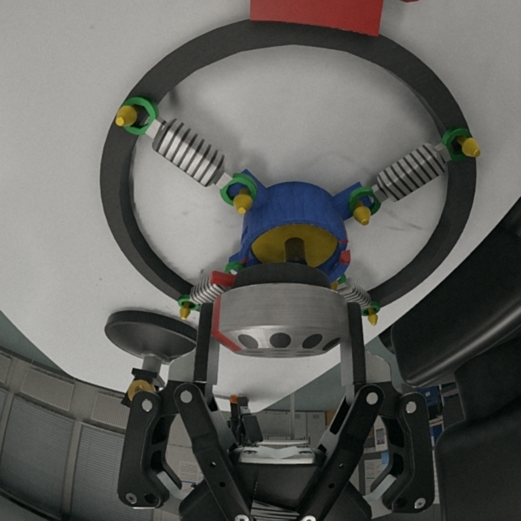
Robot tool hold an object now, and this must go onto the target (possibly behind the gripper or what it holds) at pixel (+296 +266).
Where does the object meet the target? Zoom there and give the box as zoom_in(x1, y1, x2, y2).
zoom_in(190, 200, 360, 370)
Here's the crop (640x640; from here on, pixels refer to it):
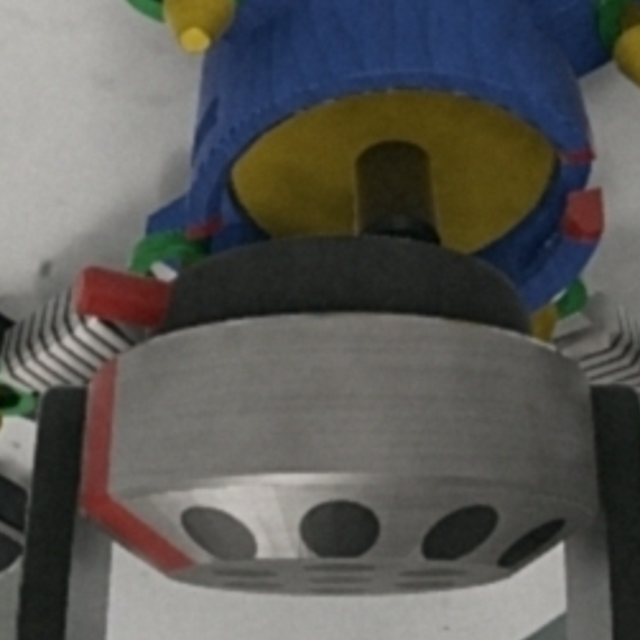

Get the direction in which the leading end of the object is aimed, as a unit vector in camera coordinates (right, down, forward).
[0.02, -0.90, 0.44]

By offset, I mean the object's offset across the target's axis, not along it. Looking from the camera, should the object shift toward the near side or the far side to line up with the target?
Far side

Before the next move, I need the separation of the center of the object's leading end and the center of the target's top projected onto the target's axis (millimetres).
11

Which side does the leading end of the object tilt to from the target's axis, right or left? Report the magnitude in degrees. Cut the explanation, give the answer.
1° right

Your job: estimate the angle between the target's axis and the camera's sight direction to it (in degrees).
51

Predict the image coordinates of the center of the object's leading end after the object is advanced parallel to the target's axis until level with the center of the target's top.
(337, 244)

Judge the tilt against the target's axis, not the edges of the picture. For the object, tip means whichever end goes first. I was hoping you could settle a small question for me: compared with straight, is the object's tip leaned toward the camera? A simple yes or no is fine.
Yes

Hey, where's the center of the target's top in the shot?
(399, 251)

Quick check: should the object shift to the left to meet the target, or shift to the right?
It should shift to the right.

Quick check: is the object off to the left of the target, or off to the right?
It's off to the left.

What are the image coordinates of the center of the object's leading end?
(339, 310)
